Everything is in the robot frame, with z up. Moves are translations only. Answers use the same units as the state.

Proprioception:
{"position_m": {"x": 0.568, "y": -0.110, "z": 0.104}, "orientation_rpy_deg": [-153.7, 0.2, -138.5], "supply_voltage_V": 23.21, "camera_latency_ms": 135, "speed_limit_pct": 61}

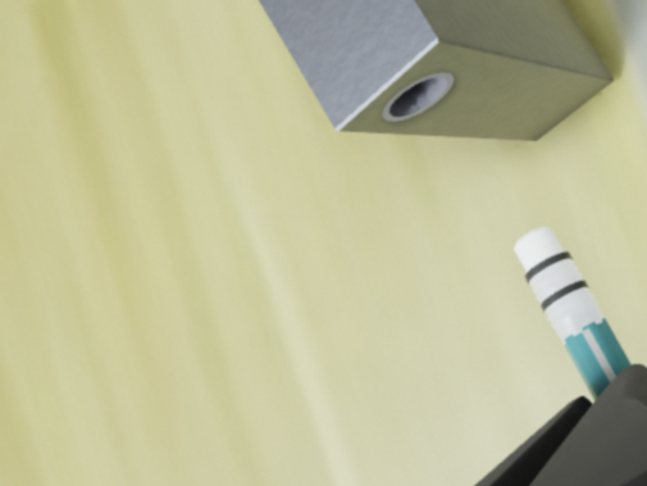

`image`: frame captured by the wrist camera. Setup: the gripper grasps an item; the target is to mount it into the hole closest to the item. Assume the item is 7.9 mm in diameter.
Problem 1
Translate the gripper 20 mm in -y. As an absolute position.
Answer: {"x": 0.568, "y": -0.130, "z": 0.104}
